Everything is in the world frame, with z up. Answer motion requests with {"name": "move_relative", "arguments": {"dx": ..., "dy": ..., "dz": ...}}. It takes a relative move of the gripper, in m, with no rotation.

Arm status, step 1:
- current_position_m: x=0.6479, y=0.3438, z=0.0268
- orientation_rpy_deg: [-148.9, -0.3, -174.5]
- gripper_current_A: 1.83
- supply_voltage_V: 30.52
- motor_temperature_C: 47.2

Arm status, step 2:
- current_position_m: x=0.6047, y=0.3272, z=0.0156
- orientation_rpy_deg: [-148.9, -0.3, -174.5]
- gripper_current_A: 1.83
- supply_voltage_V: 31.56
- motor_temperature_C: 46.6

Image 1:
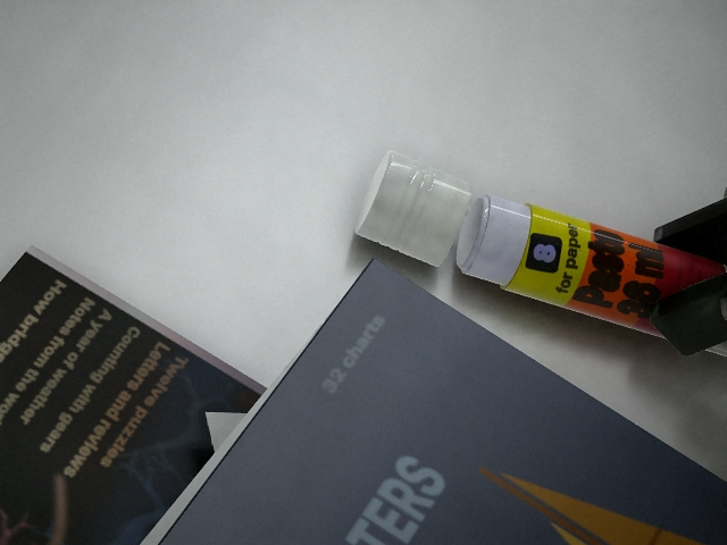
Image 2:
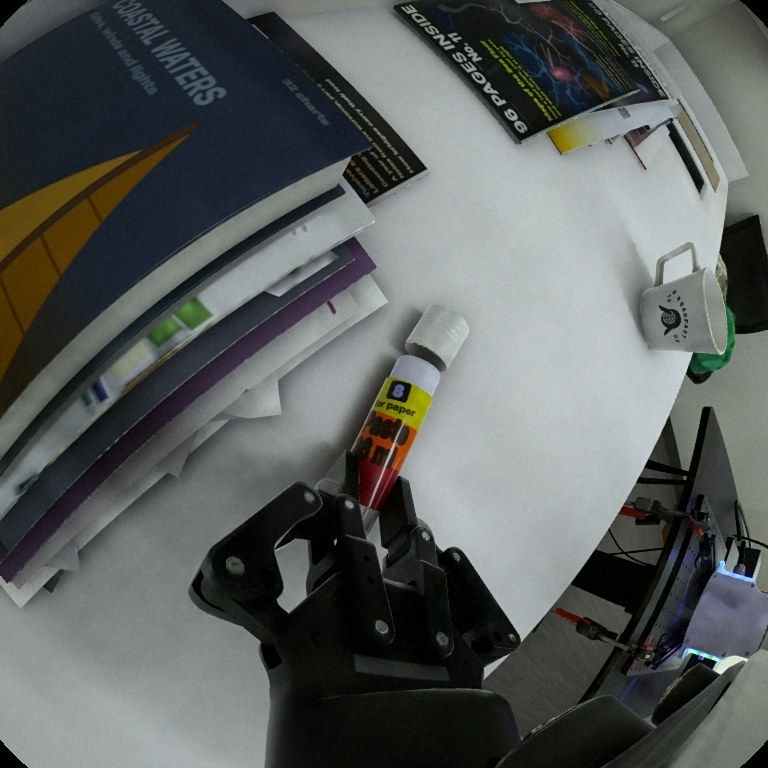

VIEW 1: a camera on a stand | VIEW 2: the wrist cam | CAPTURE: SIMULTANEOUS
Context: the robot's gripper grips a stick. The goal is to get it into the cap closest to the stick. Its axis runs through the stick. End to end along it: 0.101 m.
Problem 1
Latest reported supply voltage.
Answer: 31.56 V
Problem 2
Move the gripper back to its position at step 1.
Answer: {"name": "move_relative", "arguments": {"dx": 0.0432, "dy": 0.0166, "dz": 0.0112}}
